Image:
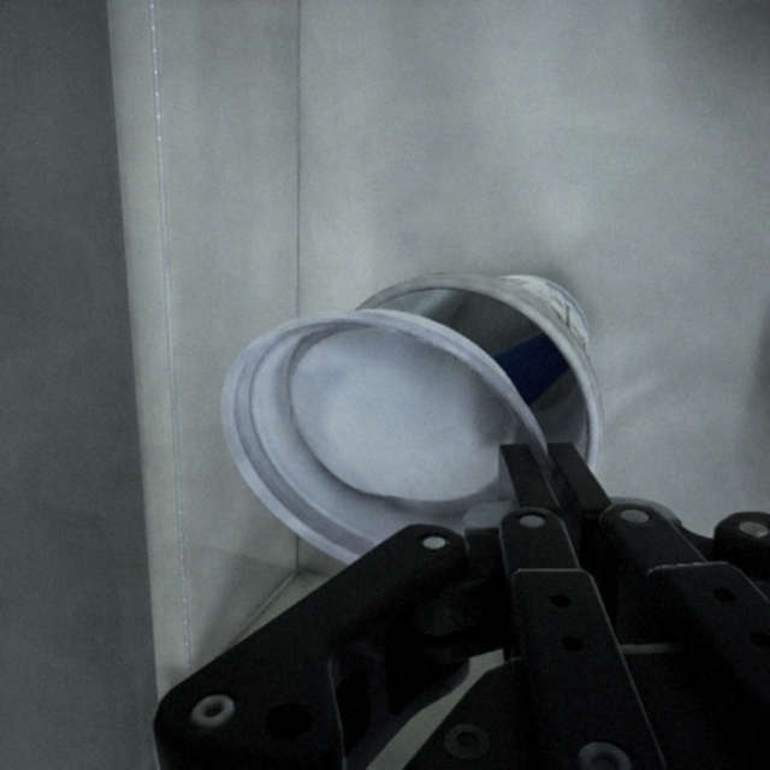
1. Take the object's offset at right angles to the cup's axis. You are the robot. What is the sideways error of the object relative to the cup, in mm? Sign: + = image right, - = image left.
-7.7 mm
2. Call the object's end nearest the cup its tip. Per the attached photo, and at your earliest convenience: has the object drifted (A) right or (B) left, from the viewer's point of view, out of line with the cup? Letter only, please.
B
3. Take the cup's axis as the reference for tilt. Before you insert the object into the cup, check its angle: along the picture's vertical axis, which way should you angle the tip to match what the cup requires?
Down
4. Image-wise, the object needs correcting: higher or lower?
Lower
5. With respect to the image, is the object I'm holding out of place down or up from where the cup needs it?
up
